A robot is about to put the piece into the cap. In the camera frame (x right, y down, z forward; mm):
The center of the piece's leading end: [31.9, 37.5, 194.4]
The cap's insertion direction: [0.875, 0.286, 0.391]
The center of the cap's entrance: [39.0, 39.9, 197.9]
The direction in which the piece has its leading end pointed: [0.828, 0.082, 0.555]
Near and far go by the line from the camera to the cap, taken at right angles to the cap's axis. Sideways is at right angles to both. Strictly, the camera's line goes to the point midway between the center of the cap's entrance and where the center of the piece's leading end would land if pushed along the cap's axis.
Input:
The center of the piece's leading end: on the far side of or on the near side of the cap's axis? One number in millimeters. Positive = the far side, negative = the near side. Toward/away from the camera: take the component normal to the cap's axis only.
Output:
-0.3
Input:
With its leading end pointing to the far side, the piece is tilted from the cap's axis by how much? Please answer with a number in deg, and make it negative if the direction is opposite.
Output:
9.6
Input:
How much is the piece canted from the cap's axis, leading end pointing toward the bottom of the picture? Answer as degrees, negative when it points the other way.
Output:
-12.0
